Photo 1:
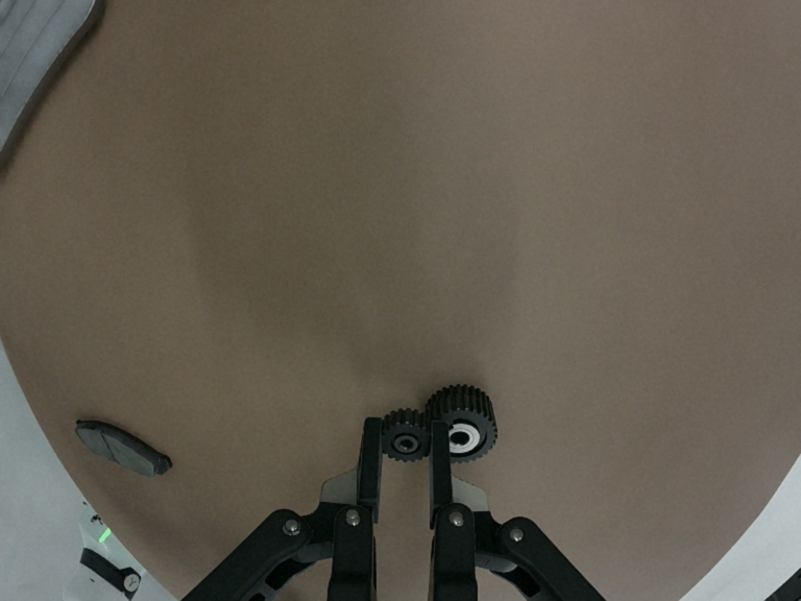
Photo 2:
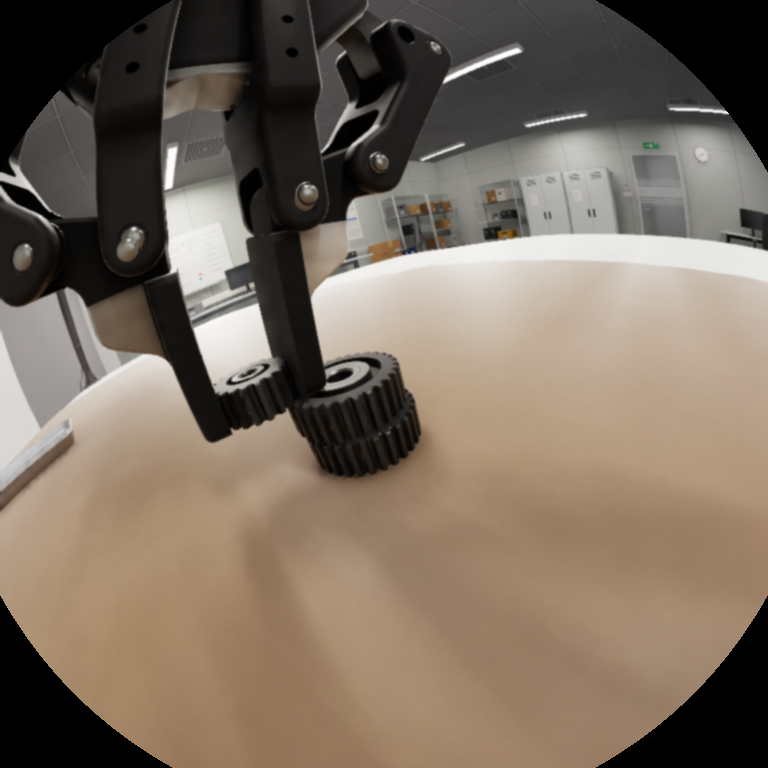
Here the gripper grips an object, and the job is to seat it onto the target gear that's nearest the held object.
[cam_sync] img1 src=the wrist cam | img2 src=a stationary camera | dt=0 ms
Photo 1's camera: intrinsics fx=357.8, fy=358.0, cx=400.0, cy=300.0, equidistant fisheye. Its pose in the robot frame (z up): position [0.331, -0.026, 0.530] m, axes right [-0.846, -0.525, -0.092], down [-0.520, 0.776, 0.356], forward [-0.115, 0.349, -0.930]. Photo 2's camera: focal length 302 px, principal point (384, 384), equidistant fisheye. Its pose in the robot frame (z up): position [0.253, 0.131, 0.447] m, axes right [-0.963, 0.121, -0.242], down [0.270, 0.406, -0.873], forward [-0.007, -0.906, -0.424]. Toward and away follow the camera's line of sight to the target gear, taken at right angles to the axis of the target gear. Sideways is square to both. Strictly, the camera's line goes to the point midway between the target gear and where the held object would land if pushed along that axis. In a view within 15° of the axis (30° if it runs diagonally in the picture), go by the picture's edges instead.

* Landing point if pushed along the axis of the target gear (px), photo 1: (407, 427)
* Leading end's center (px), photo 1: (407, 428)
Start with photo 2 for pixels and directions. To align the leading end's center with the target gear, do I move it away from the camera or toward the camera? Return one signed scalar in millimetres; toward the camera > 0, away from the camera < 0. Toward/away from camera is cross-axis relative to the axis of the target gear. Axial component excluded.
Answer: -0.8
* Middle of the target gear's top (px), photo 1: (459, 439)
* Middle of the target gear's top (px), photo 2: (339, 375)
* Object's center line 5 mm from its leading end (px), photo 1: (406, 436)
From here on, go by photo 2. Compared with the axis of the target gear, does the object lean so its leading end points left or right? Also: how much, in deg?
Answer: Left, 1°
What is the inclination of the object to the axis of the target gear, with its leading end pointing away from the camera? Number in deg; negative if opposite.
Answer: -1
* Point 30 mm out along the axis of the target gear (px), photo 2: (304, 266)
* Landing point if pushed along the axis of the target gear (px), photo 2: (262, 407)
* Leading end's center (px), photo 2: (261, 406)
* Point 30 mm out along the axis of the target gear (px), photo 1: (462, 494)
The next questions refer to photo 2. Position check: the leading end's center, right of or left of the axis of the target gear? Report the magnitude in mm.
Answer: Left, 22.5 mm
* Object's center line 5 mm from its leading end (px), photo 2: (254, 389)
